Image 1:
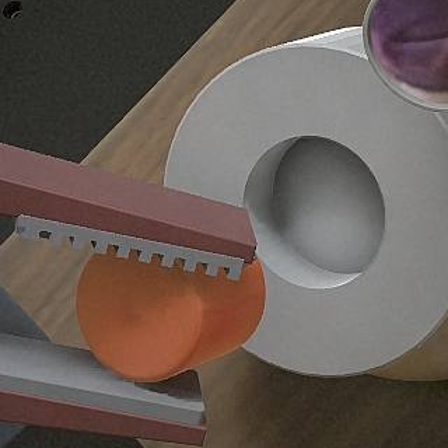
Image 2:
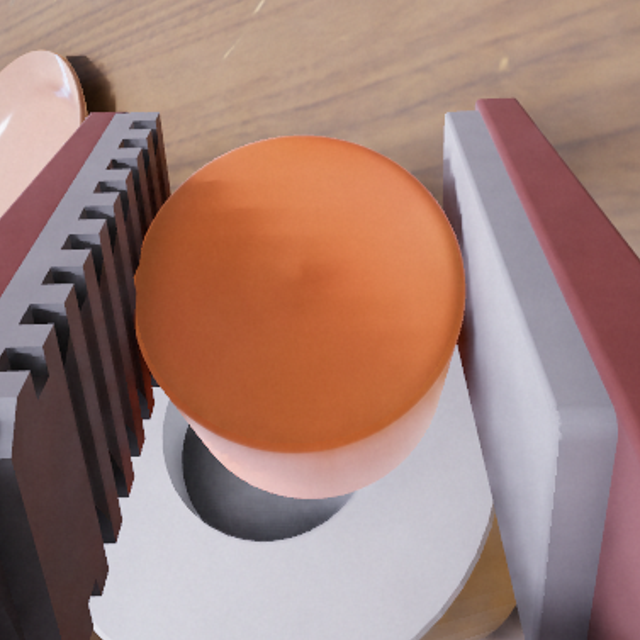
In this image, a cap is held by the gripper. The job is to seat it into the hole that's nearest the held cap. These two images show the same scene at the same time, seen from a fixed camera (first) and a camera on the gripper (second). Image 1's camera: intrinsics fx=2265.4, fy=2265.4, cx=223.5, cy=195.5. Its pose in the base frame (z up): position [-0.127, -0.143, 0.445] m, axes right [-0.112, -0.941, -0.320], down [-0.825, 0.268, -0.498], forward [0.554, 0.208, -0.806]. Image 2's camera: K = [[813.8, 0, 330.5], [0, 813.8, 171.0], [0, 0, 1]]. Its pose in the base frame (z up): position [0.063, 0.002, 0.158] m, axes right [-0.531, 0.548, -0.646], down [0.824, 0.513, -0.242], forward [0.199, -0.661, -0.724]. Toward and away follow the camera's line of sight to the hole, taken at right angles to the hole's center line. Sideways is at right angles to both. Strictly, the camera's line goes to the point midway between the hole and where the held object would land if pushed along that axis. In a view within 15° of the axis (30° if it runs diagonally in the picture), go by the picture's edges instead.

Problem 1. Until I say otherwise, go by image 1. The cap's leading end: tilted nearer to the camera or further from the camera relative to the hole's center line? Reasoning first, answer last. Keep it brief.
If it were straight, the cap would be seen about 29° from end-on
It's seen about 32° from end-on
Its tail end leans 32 - 29 = 3° further from the camera, so its leading end points nearer to the camera
Final answer: Nearer
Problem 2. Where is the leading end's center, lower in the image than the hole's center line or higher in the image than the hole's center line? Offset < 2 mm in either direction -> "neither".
Lower
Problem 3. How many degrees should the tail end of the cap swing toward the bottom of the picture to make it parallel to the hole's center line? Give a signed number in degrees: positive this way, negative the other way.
2
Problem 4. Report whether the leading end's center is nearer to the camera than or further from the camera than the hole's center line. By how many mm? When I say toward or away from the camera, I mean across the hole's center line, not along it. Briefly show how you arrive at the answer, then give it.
Image 1: leading end at (202, 285), hole at (313, 212)
Image 2: leading end at (312, 360), hole at (268, 425)
Let g be the gap along the axis, d the offset away from image 1's camera, and s the offset downward in image 1
s ≈ 4.1 mm
In image 1 it looks 24.7 mm out along the axis: 0.44 g + 0.9 d - 0.01 s = 24.7
In image 2 it looks 4.2 mm out along the axis: 0.27 g - 0.9 d + 0.33 s = 4.2
Solving: g = 38.9 mm, d = 8.5 mm
Final answer: 8.5 mm further
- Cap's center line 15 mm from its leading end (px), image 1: (162, 300)
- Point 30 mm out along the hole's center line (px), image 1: (250, 240)
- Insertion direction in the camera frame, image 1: [0.43, -0.17, 0.88]
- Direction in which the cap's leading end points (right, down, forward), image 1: [0.48, -0.16, 0.86]
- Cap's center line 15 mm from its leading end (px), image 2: (304, 313)
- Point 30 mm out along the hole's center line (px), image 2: (241, 359)
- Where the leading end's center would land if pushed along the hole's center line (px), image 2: (328, 448)
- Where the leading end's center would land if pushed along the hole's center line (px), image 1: (286, 246)
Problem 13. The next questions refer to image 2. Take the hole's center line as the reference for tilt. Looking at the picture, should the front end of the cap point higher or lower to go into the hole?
lower
